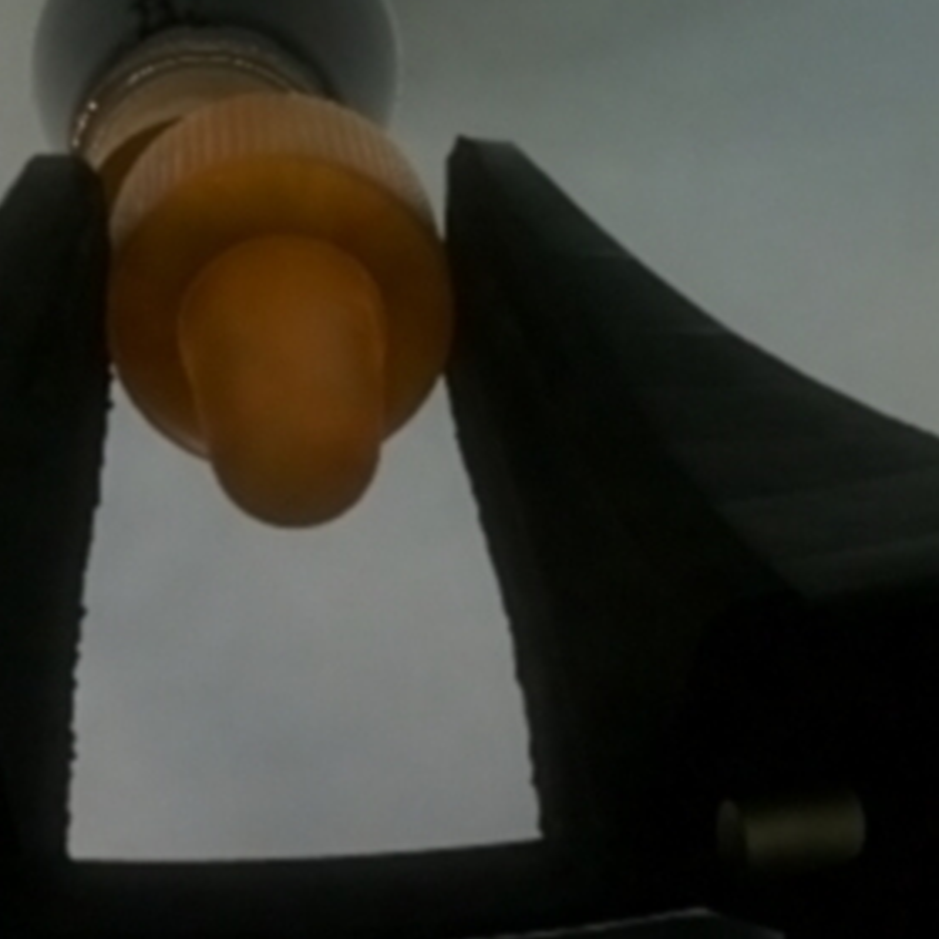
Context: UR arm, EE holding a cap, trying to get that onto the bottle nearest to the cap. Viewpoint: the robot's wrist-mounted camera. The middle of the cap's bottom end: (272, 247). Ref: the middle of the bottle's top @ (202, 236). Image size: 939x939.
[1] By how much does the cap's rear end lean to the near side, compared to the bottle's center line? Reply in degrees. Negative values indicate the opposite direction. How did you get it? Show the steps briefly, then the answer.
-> Leading end at (272, 247)
30 mm back along its center line: (287, 380)
If it were straight, that would be at (281, 388)
The difference has a component of 8.1 px to the near side
At about 11.51 px/mm, that's 8.1 / 11.51 = 0.7 mm
Its rear end leans asin(0.7 / 30) = 1° that way, so its leading end points to the far side
So: 1

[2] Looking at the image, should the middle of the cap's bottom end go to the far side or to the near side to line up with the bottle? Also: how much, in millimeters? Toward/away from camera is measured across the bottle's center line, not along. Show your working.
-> Leading end at (272, 247), bottle at (202, 236)
Gap along the axis ≈ 3.9 mm
Pushed straight on, it lands at (271, 233)
Its miss has a component of 3.6 px to the near side
Scale that way ≈ 9.31 px/mm
Offset = 3.6 / 9.31 = 0.4 mm
So: 0.4 mm to the far side

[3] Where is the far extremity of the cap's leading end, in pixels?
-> (270, 392)

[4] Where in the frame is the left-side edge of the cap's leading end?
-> (109, 246)

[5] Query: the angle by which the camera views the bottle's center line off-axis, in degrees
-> 21

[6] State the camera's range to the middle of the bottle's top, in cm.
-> 13.6 cm

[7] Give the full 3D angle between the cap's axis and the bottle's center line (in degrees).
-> 2
